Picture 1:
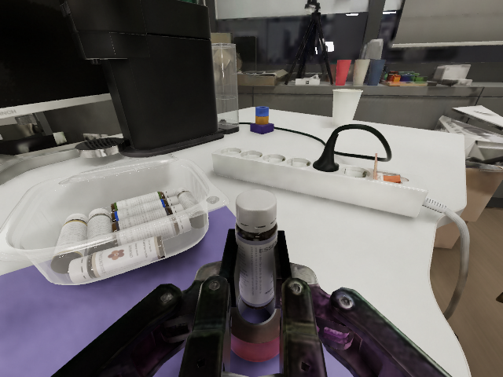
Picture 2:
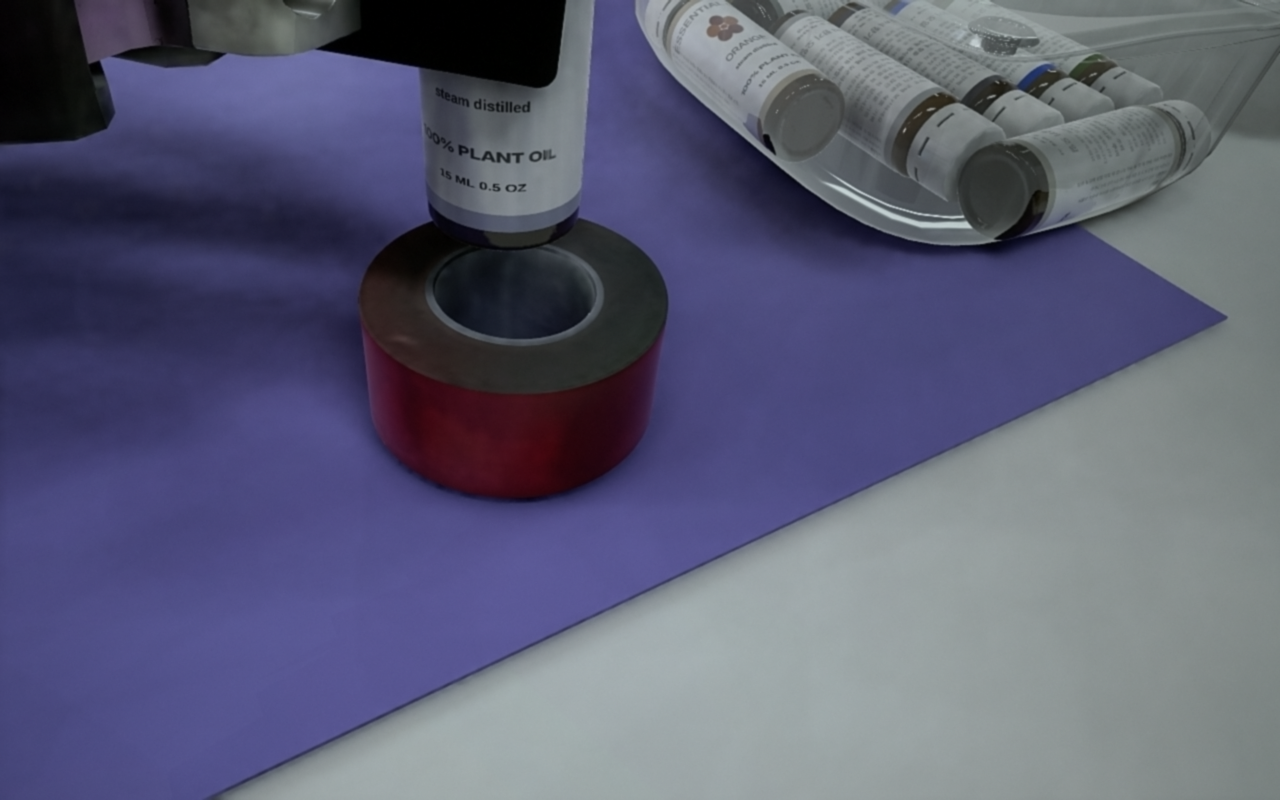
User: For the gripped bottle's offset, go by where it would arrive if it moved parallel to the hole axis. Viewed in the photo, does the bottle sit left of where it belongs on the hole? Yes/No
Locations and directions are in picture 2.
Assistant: Yes

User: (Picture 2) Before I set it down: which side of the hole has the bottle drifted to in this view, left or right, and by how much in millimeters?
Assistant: Left, 1.7 millimeters

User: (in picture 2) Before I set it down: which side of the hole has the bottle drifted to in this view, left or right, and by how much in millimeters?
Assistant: Left, 1.7 millimeters
